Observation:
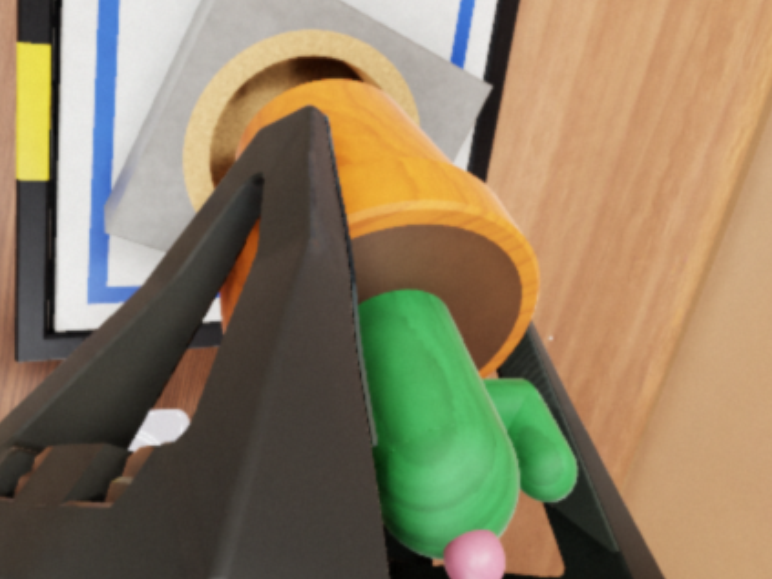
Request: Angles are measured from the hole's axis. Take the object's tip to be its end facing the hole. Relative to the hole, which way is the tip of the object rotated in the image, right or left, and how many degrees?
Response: Right, 6.0 degrees

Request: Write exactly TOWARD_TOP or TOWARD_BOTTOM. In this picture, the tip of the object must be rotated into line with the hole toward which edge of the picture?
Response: TOWARD_BOTTOM

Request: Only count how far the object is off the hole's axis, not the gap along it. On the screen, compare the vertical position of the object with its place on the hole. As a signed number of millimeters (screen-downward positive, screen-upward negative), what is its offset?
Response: -1 mm

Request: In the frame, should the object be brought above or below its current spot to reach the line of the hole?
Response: Below

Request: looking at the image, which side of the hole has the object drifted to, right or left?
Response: right
